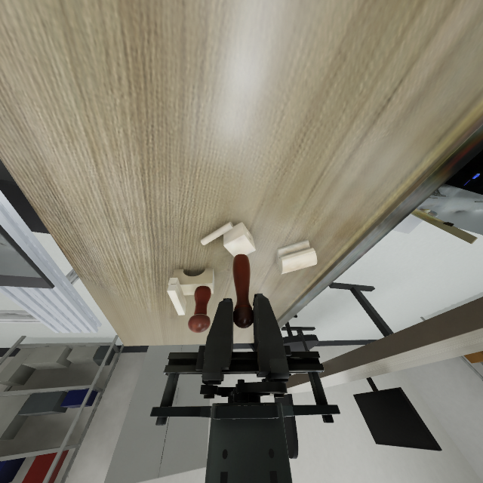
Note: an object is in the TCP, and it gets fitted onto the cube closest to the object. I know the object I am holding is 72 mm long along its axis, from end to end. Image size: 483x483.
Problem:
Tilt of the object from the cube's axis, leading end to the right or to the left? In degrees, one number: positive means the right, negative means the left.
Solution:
3.5
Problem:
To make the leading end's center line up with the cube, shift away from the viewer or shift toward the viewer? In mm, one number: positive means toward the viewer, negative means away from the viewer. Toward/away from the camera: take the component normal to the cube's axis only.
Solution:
3
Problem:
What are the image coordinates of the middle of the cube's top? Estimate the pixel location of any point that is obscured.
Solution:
[240, 248]
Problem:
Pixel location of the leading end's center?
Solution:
[241, 258]
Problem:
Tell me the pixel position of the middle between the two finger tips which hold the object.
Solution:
[243, 301]
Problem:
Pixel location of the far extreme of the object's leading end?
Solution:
[241, 263]
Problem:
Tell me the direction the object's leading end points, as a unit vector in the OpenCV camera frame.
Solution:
[-0.03, -0.66, 0.75]
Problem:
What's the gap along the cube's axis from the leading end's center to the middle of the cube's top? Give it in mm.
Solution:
14 mm
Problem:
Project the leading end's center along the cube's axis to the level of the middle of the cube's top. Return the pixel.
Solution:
[239, 250]
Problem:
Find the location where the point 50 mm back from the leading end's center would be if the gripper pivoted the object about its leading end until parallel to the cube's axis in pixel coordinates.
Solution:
[246, 300]
